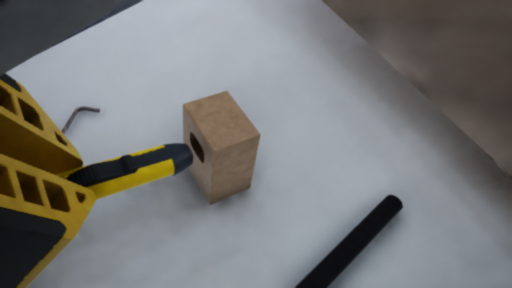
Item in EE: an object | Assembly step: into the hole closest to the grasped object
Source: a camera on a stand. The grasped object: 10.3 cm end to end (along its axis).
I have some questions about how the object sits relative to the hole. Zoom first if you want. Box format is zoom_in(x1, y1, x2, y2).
zoom_in(80, 60, 260, 240)
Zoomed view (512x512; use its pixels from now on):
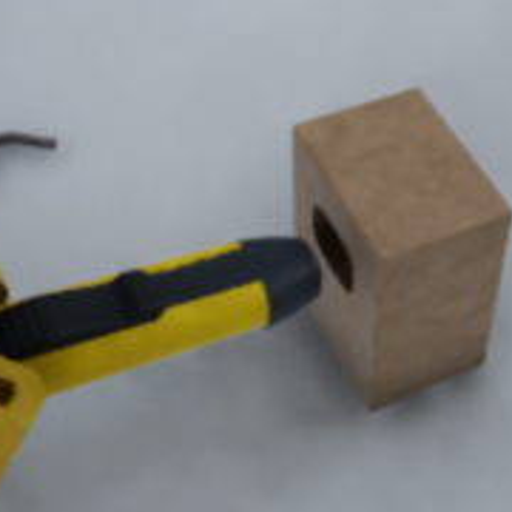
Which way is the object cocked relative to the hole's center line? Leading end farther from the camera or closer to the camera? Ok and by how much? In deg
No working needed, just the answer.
farther, 3°
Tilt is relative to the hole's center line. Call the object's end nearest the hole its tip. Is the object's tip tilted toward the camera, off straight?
No.
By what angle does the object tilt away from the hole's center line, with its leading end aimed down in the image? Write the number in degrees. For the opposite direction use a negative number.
3
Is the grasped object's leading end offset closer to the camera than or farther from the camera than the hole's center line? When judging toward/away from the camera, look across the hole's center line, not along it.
closer
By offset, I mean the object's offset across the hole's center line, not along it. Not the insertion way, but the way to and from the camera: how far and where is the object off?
8 mm too close to the camera
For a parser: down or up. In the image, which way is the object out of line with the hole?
down
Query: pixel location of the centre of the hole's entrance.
x=332, y=248
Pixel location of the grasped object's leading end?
x=311, y=266
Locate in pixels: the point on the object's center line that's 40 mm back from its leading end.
x=53, y=344
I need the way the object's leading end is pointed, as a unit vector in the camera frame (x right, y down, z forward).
[0.84, -0.27, 0.46]
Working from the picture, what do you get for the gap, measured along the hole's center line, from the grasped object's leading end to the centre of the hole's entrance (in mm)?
7 mm
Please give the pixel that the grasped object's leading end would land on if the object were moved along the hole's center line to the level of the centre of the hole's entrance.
x=350, y=253
